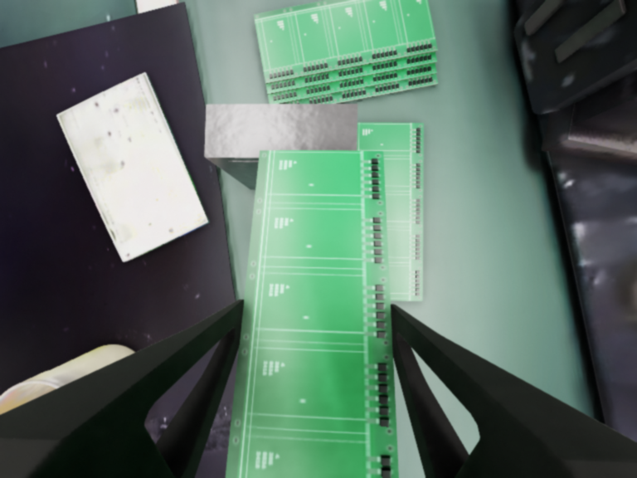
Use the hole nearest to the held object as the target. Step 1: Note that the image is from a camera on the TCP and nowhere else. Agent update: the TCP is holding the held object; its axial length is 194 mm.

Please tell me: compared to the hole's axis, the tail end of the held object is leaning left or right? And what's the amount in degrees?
Left, 2 degrees
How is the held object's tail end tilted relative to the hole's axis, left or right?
Left
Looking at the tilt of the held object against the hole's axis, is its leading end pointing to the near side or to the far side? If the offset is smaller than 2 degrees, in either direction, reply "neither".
Far side
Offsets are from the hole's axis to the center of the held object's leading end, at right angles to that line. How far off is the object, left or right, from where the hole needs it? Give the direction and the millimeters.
28.0 mm right
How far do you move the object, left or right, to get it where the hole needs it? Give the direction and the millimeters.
28.0 mm left
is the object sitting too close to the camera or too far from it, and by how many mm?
too close to the camera, 23.8 mm
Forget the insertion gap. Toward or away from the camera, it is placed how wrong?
Too much toward the camera
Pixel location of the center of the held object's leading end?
(320, 151)
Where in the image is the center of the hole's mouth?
(280, 161)
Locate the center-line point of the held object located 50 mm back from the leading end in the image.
(318, 225)
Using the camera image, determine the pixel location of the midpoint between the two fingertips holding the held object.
(316, 310)
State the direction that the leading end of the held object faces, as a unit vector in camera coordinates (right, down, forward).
[0.03, -0.98, 0.21]
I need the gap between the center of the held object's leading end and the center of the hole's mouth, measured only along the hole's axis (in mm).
1.1 mm
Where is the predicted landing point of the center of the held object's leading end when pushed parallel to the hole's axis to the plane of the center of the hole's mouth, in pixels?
(320, 149)
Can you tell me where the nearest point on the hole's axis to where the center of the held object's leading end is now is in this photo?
(280, 163)
